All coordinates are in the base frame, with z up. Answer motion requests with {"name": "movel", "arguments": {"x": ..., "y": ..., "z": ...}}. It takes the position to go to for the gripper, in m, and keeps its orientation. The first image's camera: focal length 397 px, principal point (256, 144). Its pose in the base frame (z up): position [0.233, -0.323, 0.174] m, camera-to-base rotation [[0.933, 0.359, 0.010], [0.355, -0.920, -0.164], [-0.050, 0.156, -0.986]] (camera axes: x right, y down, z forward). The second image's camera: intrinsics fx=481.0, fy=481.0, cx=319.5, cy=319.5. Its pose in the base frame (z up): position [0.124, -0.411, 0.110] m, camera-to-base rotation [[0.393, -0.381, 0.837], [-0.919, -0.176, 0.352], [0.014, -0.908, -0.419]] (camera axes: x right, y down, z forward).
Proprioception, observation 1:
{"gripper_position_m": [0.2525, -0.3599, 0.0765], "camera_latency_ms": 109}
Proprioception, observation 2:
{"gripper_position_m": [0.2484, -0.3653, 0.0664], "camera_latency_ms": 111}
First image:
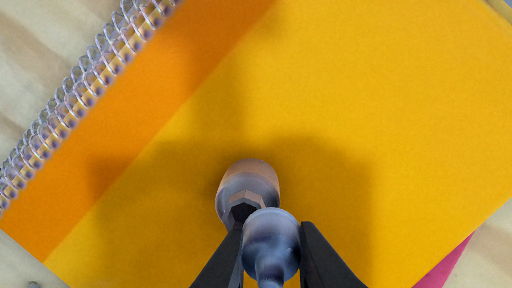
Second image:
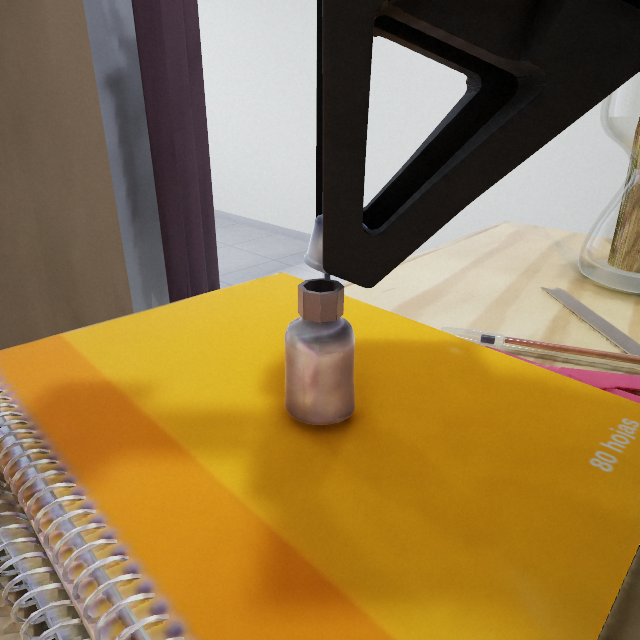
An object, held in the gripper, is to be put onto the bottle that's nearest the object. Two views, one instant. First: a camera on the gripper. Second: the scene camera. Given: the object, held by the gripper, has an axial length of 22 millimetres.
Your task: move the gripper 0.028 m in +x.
{"name": "movel", "arguments": {"x": 0.2764, "y": -0.3653, "z": 0.0664}}
